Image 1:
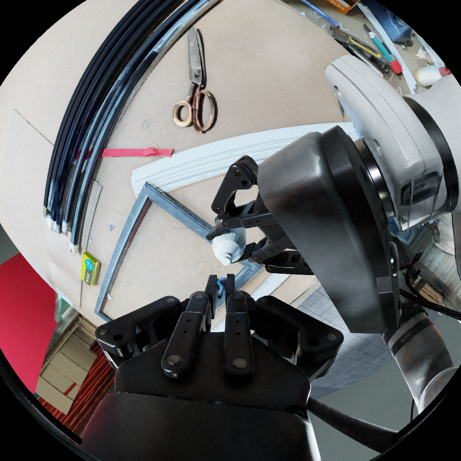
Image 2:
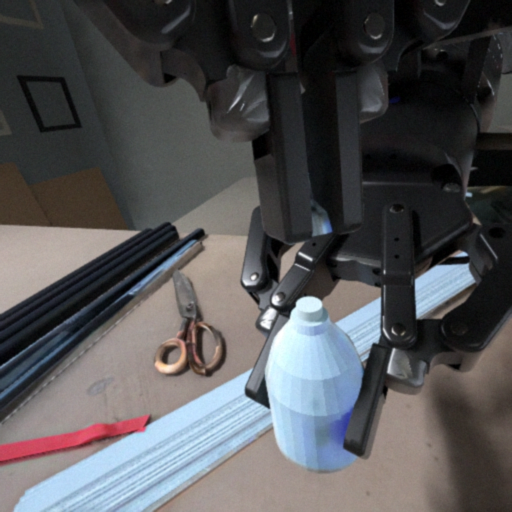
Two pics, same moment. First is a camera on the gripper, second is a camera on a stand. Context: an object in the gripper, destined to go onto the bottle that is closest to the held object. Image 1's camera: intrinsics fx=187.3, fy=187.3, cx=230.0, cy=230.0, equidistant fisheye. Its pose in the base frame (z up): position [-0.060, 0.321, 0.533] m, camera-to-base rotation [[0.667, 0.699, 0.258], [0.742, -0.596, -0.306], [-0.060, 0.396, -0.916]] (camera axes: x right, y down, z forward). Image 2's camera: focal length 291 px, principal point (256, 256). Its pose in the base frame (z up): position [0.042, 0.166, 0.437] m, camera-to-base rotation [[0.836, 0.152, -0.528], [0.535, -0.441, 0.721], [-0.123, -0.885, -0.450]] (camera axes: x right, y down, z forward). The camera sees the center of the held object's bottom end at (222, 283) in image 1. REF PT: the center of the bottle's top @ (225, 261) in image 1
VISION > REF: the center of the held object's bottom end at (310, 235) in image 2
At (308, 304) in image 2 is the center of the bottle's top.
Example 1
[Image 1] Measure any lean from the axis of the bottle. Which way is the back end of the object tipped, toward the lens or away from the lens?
Toward the lens

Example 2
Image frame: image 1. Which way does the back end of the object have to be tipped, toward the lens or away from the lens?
Away from the lens

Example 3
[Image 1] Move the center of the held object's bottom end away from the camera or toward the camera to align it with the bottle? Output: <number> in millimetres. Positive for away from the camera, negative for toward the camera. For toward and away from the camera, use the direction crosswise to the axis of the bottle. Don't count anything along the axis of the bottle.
-5.5

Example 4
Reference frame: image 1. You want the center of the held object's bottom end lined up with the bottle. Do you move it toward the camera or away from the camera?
Toward
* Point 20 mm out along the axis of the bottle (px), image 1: (223, 273)
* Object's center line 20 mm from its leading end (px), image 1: (220, 291)
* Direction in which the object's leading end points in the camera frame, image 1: [0.04, -0.02, 1.00]
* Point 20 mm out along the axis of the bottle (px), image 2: (306, 252)
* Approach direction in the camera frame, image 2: [0.12, 0.88, 0.45]
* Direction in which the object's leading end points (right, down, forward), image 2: [0.20, 0.98, 0.09]
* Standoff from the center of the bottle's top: 28.2 mm
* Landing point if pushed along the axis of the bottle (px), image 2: (313, 313)
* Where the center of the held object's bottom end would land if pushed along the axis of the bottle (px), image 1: (224, 266)

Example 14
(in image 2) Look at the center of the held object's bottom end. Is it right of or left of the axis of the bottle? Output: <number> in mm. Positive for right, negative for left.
1.4

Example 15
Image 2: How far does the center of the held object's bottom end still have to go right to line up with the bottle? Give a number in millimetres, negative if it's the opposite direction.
-1.4
